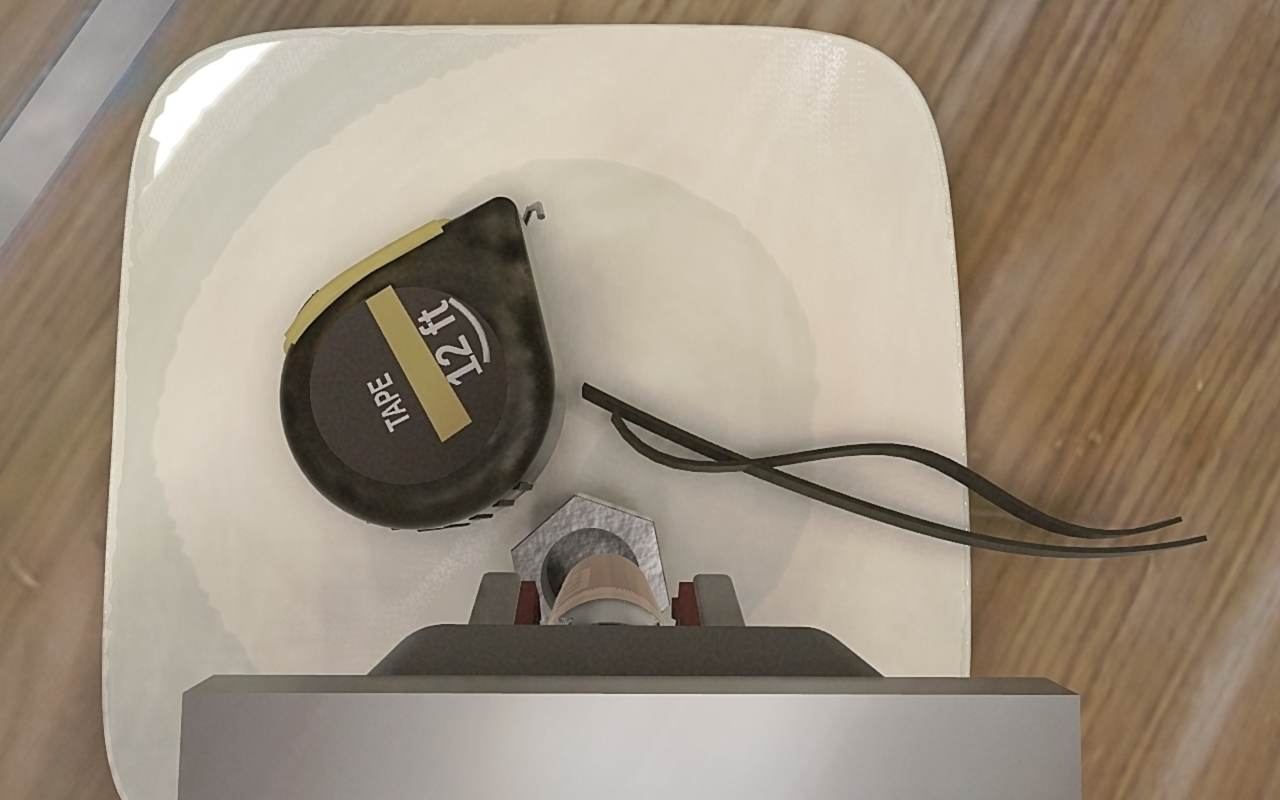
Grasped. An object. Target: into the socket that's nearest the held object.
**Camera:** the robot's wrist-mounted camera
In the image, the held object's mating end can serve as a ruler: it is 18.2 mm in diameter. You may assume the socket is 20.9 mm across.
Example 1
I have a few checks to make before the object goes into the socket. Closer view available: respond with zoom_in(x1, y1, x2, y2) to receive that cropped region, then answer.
zoom_in(470, 450, 730, 710)
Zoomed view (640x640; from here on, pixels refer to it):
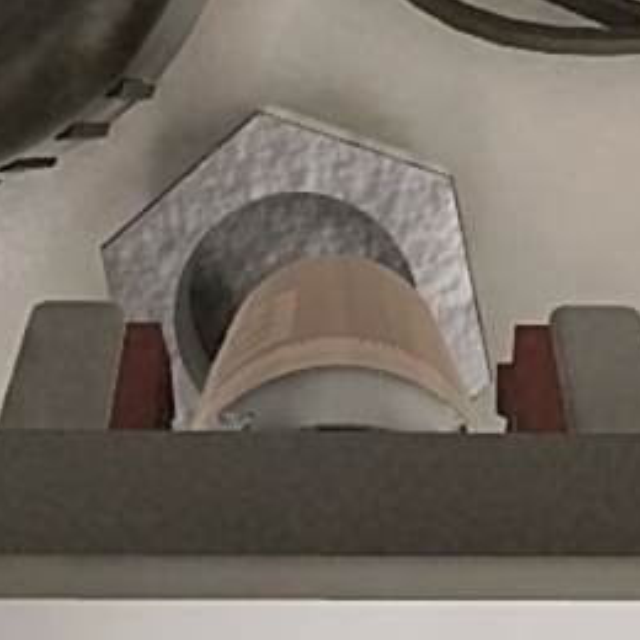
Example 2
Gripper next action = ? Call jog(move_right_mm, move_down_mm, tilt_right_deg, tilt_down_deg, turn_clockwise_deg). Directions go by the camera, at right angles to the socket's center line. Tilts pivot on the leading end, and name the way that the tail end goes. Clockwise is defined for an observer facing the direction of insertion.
jog(-3.3, -3.0, -1, -1, 0)
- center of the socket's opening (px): (296, 315)
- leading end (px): (334, 366)
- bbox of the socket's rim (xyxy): [173, 191, 419, 440]
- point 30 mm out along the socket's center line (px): (286, 362)
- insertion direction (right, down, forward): [-0.03, 0.10, 0.99]
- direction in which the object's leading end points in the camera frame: [-0.04, 0.08, 1.00]
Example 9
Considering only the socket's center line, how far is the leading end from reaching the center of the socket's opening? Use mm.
Unclear when looking along the axis: about 0 to 17 mm. A side view would settle it.
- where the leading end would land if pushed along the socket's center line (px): (335, 351)
